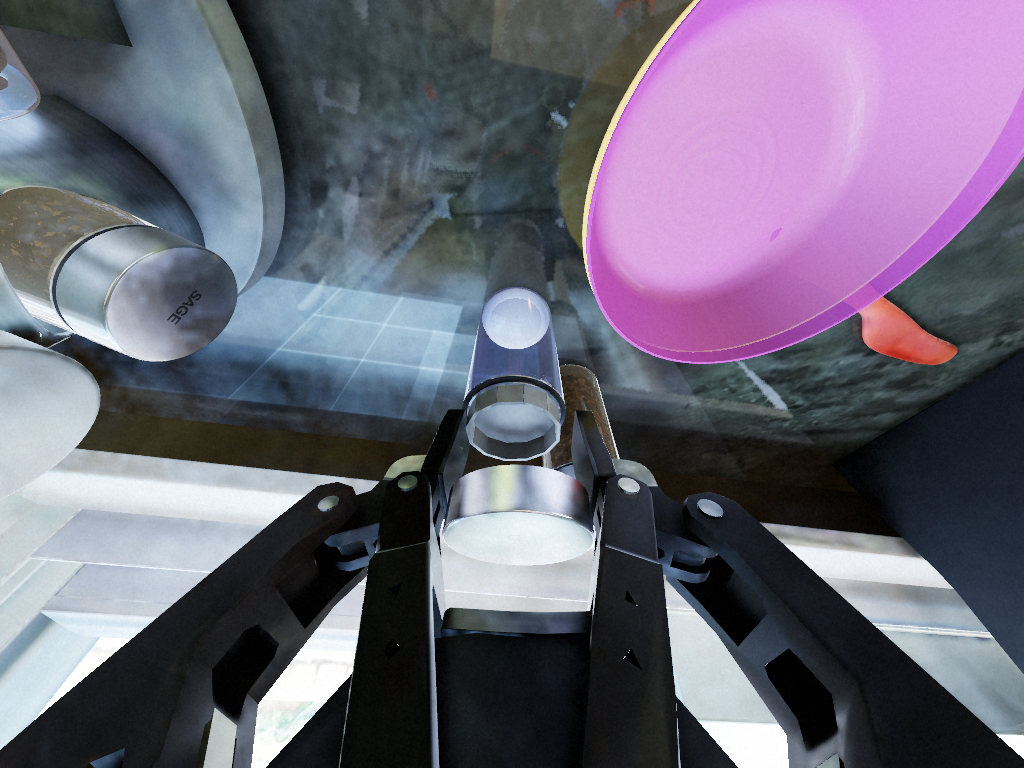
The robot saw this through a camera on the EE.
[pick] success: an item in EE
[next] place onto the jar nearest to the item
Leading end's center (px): (518, 500)
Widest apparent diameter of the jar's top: 95 px
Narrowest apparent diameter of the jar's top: 59 px
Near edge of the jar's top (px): (513, 401)
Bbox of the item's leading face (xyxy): [449, 464, 588, 527]
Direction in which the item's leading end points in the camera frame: [0.03, -0.69, 0.72]
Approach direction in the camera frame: [0.02, -0.67, 0.74]
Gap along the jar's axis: 28 mm
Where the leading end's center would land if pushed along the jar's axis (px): (518, 429)
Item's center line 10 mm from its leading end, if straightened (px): (518, 533)
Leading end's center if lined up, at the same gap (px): (511, 505)
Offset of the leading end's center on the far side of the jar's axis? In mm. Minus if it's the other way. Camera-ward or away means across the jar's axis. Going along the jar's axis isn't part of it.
-3
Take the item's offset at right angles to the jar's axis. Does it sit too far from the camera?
No.
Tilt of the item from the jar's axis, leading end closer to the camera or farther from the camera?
Closer
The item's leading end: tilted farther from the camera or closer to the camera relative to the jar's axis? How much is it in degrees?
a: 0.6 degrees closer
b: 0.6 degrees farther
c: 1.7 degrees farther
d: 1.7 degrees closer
d
